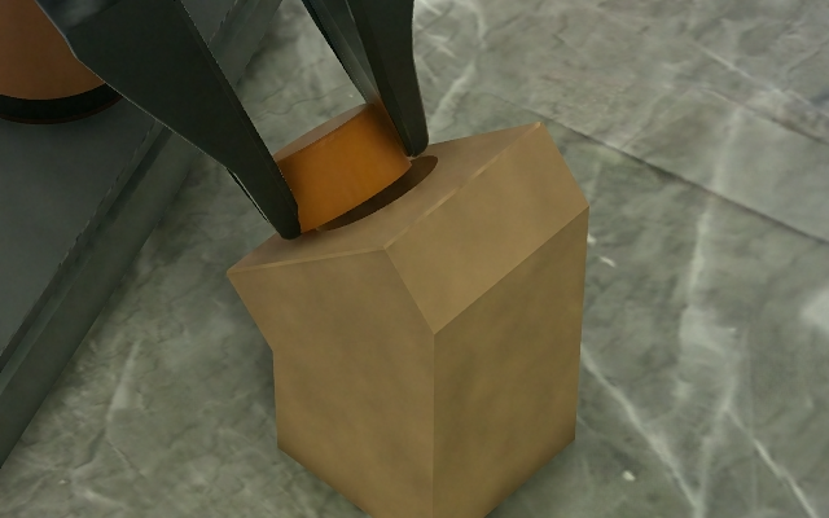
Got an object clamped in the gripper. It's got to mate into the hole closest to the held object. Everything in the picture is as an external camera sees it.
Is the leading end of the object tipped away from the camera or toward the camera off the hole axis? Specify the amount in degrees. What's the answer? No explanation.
toward, 5 deg
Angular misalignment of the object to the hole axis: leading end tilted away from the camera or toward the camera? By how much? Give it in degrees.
toward, 5 deg
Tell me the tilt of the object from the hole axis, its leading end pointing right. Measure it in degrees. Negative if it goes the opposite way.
0
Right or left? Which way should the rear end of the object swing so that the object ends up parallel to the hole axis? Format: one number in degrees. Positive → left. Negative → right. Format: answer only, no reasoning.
0
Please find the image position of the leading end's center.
(352, 198)
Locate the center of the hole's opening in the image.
(376, 193)
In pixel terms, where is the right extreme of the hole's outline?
(437, 157)
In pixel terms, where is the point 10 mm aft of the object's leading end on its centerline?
(328, 157)
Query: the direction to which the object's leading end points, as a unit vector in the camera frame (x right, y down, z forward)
[0.50, 0.85, 0.16]
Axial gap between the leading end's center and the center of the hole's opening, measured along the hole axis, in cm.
0.2 cm
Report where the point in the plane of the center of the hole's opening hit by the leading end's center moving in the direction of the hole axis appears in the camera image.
(356, 205)
